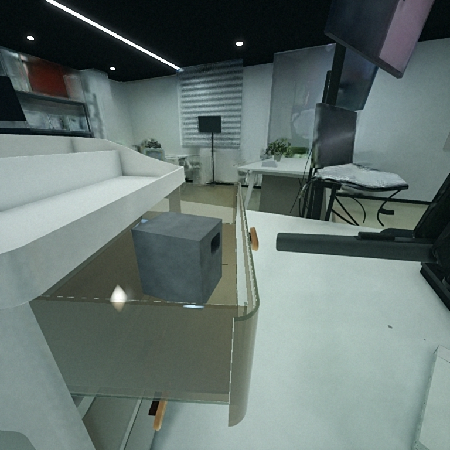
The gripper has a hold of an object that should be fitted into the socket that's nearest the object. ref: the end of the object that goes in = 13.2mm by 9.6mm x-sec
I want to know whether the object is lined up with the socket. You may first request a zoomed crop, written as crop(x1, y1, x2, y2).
crop(170, 100, 400, 330)
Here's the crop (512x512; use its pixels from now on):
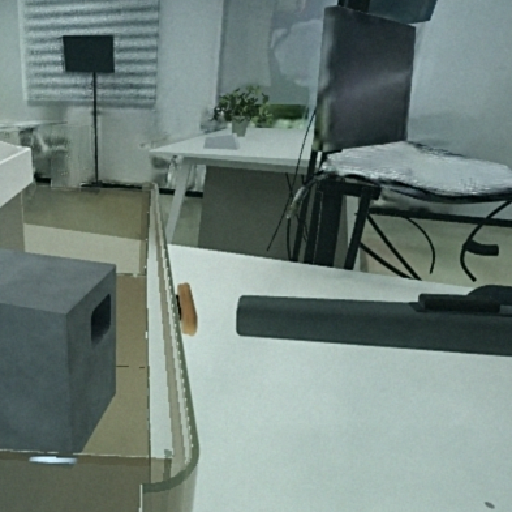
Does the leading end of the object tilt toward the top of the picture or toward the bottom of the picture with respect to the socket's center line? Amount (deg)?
5.5° down
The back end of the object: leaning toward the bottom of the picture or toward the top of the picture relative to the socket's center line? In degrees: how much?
5.5° up
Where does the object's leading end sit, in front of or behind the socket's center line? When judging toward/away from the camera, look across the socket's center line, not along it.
In front
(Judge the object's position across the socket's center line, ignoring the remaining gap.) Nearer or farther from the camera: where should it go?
farther
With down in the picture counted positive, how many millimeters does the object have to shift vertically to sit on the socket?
8.5 mm
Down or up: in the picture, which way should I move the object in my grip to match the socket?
down
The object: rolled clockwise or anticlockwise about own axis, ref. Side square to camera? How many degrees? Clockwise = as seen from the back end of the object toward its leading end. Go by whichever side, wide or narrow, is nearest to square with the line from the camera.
19.2° anticlockwise
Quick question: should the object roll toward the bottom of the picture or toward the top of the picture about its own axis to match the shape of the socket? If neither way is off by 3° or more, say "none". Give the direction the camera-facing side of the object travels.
Down
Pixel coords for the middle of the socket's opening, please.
(101,320)
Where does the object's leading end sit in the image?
(236,314)
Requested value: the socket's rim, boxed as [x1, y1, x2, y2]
[90, 291, 110, 352]
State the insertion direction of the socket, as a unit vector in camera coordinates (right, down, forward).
[-0.94, -0.13, 0.30]
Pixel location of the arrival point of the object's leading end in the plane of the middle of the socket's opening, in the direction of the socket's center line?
(101,293)
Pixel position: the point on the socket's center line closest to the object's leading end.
(232,343)
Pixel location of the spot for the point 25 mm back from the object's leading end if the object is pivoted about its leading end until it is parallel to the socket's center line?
(330,329)
